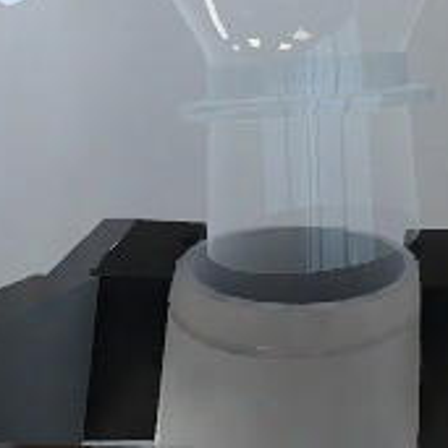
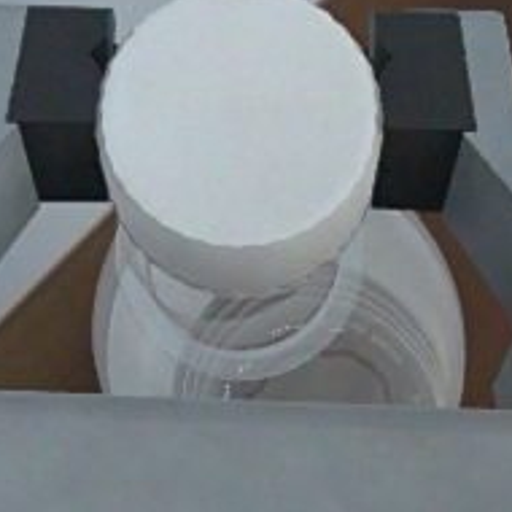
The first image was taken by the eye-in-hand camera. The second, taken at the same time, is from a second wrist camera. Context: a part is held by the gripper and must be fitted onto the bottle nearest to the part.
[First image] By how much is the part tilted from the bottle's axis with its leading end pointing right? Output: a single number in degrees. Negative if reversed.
6
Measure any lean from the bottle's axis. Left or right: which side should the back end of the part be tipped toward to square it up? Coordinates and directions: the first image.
Right
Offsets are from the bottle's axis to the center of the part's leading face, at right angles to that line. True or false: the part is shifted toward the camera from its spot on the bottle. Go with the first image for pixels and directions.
False
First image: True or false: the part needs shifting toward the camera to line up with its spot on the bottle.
True
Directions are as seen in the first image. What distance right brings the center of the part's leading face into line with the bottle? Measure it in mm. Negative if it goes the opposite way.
2.1
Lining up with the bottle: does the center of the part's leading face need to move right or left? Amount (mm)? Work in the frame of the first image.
right, 2.1 mm
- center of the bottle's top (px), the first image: (311, 110)
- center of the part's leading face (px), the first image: (300, 257)
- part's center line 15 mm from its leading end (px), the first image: (291, 399)
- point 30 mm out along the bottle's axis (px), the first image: (322, 382)
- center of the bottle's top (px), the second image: (238, 240)
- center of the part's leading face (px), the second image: (240, 163)
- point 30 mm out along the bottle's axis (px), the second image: (204, 161)
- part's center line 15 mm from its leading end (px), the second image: (238, 116)
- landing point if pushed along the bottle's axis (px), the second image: (256, 210)
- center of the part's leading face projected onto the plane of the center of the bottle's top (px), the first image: (295, 109)
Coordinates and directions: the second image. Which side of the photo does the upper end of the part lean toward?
The right.
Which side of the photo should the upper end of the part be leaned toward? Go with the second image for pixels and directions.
The left.
